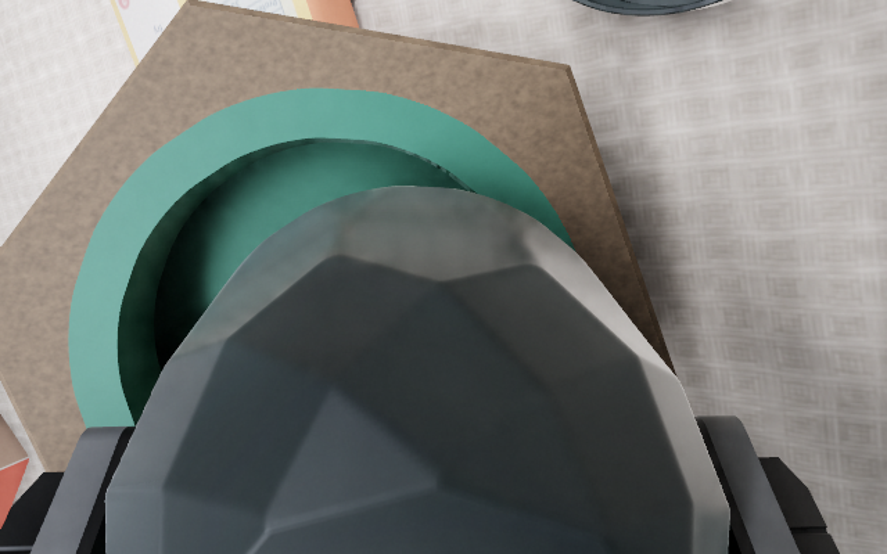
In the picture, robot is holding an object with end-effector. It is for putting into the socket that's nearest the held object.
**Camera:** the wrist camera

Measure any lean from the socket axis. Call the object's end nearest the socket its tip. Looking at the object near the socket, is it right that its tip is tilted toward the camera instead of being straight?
Yes
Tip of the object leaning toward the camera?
Yes
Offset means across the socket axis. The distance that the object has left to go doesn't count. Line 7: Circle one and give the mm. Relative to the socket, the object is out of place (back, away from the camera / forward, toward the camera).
Back, away from the camera, 3.2 mm
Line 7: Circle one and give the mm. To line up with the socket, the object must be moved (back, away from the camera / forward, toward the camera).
Forward, toward the camera, 3.2 mm
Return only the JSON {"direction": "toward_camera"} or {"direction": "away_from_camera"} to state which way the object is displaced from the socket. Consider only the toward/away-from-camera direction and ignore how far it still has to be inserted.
{"direction": "away_from_camera"}
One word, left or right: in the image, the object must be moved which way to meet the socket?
left
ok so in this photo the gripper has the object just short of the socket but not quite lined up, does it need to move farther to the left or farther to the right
farther to the left
